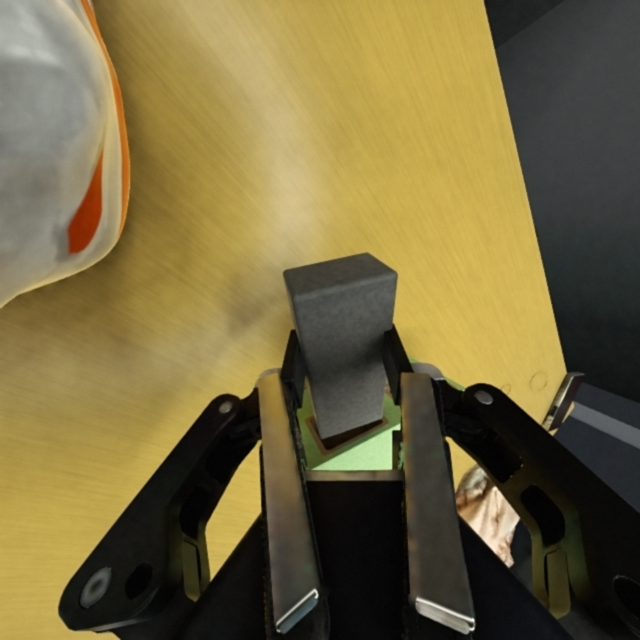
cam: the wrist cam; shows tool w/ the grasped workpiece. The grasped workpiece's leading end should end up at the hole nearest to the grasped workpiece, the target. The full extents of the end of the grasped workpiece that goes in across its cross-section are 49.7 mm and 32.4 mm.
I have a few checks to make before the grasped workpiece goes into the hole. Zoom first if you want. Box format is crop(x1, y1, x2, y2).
crop(160, 190, 460, 490)
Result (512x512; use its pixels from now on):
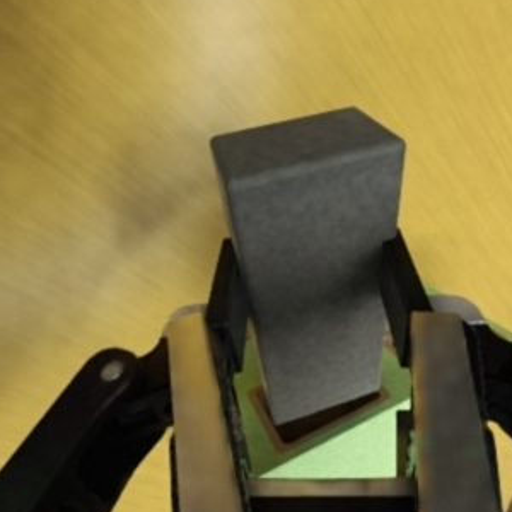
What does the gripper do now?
Swing the grasped workpiece's back end 15 degrees to the far side, pivoting on its leading end. Turn it 11 degrees counterclockwise, as seen from its back end. Shift the grasped workpiece 2.7 mm to the near side. Then guide it straight in.
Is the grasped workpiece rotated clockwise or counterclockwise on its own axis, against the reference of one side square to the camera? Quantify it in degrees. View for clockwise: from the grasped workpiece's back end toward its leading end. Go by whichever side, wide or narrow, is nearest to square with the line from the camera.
Counterclockwise, 16 degrees
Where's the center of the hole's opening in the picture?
(317, 394)
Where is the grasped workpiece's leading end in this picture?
(316, 377)
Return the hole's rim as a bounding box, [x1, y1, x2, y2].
[254, 354, 383, 446]
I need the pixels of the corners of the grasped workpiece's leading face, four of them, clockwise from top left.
(258, 364), (350, 335), (381, 391), (275, 427)
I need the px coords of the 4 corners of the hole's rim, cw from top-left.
(254, 392), (341, 354), (383, 396), (284, 446)
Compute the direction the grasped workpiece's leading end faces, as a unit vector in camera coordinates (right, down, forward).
[0.11, 0.80, 0.58]
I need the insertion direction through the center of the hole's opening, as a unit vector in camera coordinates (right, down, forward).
[0.11, 0.93, 0.36]
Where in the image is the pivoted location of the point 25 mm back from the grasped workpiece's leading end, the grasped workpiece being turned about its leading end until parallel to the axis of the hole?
(312, 333)
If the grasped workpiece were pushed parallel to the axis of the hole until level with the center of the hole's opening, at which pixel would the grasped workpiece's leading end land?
(317, 389)
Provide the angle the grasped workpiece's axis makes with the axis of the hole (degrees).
15 degrees
